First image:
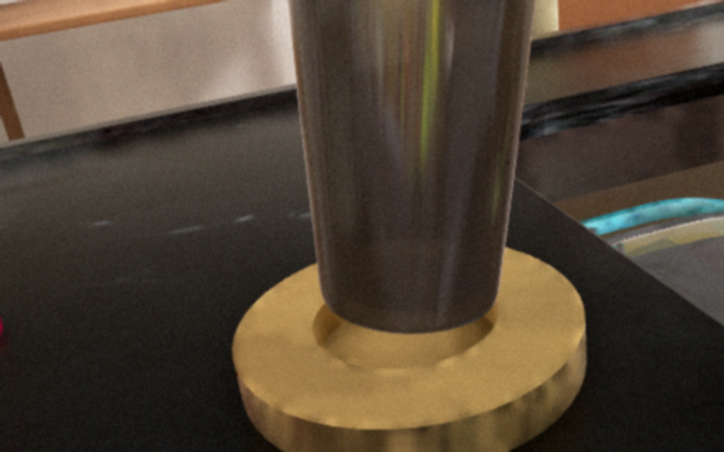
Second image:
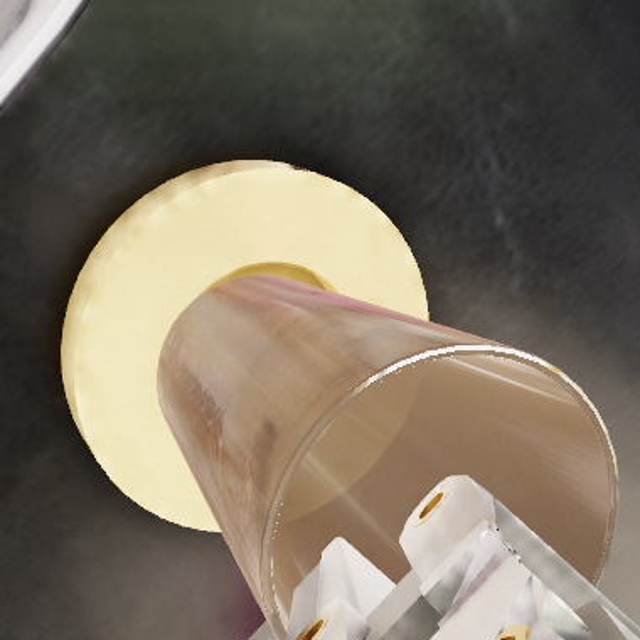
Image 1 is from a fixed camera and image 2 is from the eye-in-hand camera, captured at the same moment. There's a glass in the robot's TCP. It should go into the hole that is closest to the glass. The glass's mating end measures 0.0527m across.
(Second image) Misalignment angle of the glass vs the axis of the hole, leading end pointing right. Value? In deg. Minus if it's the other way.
4.6
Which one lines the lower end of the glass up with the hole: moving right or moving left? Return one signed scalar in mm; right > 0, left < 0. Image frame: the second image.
5.3
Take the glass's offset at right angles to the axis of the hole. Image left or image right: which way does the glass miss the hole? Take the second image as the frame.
Image left
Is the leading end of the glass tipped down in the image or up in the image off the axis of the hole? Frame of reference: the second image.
down
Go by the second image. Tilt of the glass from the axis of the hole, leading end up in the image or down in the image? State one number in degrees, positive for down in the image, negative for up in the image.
5.3
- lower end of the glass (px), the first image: (408,292)
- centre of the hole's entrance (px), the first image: (404,314)
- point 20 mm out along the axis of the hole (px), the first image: (396,252)
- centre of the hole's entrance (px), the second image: (265,361)
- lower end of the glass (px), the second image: (252,372)
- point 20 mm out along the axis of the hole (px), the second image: (296,386)
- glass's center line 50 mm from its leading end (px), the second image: (320,428)
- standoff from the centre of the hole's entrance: 4.1 mm
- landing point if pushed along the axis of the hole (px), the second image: (246,367)
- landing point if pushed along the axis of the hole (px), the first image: (410,305)
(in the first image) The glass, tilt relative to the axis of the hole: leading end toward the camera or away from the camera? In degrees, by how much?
toward, 1.2°
